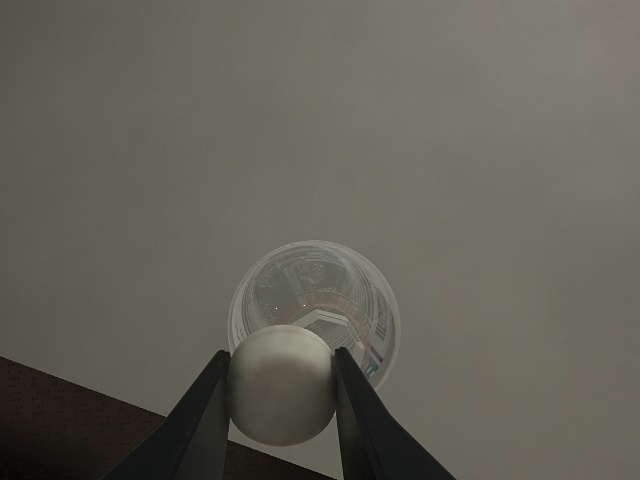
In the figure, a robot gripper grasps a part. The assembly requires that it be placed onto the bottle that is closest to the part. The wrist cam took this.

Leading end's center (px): (282, 374)
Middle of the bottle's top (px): (324, 355)
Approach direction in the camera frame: [-0.07, 0.01, 1.00]
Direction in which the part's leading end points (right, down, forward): [-0.06, -0.28, 0.96]
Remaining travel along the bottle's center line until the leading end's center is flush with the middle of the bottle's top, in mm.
Can't tell exactly when looking along the axis: probably 2 to 18 mm. A look from the side would help.
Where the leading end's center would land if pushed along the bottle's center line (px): (283, 367)
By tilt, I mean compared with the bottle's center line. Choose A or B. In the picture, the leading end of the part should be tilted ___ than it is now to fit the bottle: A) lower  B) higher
A
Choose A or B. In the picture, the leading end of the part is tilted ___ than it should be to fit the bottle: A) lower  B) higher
B
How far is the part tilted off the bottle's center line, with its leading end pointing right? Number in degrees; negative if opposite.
0
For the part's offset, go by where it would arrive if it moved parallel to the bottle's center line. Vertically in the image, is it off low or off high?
Low
